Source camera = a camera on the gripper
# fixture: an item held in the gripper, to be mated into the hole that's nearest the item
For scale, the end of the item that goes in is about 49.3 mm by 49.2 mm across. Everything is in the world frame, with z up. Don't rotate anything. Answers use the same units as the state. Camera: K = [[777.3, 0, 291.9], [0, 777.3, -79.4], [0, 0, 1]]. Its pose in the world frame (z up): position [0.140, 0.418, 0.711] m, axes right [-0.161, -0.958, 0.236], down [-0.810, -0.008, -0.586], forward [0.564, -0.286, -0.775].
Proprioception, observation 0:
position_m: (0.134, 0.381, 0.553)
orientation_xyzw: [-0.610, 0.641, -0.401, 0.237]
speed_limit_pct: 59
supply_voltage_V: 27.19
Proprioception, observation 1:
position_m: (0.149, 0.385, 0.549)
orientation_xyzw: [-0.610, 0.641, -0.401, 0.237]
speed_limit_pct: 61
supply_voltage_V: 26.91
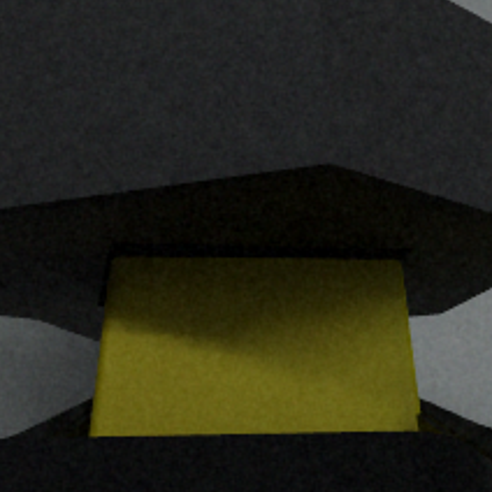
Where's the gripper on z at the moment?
0.549
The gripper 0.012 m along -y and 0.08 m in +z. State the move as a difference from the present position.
(0.000, -0.012, 0.080)
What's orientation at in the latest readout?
[-0.610, 0.641, -0.401, 0.237]
